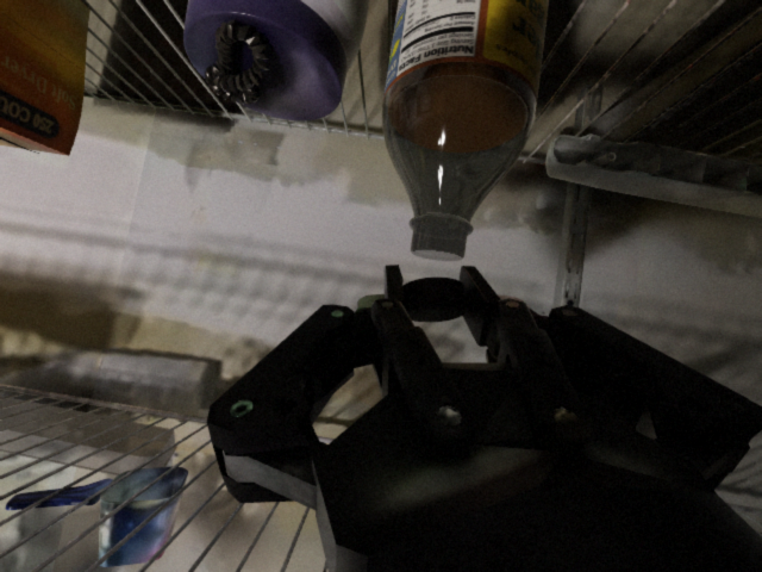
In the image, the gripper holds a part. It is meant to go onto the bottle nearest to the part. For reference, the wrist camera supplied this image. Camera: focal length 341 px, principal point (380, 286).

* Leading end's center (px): (431, 288)
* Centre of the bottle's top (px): (436, 256)
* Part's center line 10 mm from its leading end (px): (433, 309)
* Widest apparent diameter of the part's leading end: 64 px
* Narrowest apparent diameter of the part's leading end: 22 px
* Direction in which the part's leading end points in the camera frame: [-0.01, -0.93, 0.36]
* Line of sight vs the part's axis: 70°
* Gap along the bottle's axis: 14.4 mm
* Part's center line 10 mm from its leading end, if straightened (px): (428, 309)
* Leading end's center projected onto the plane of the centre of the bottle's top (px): (436, 259)

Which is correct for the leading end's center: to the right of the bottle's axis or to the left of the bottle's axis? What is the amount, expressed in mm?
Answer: Right, 0.3 mm

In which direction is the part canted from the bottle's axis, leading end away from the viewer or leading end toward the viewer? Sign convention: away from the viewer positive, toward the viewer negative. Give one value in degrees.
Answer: +15

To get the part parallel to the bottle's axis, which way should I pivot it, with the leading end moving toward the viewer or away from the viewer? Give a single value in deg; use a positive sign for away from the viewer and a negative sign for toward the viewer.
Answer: -15

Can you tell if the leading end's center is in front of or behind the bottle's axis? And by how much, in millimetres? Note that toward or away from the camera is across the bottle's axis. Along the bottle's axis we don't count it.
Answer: Hard to tell from this view: probably between 1.0 mm in front and 11.0 mm behind. A closer look or another angle would help.
